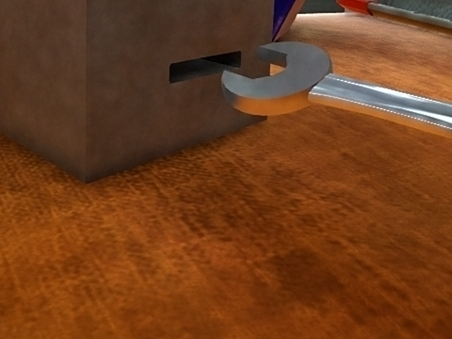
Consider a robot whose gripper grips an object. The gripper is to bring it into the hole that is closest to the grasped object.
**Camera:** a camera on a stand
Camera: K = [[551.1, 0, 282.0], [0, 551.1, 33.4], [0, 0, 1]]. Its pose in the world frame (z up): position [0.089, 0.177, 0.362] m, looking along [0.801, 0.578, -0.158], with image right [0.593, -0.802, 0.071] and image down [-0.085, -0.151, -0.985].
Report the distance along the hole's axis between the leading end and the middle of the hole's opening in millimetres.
13.9 mm
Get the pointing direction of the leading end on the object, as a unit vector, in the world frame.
[0.01, 1.00, 0.00]
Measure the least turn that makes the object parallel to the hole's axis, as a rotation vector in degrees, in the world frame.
[0, 0, 1]
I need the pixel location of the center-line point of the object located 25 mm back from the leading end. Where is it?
(315, 85)
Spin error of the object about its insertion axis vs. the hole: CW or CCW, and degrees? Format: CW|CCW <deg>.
CCW 21.2
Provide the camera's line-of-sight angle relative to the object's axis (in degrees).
50.3
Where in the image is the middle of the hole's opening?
(207, 66)
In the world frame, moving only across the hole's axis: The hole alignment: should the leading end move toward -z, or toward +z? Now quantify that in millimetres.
3.1 mm -z
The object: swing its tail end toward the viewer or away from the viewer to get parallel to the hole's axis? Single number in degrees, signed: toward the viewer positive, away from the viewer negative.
-0.7
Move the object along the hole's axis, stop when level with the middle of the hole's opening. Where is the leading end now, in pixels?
(202, 56)
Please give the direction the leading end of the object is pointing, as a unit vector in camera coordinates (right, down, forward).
[-0.79, -0.16, 0.59]
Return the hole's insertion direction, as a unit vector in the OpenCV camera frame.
[-0.80, -0.15, 0.58]
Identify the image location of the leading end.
(238, 65)
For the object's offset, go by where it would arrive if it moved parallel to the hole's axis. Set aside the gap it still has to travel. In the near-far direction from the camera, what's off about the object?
It's too near the camera.
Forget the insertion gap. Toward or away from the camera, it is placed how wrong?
Too much toward the camera
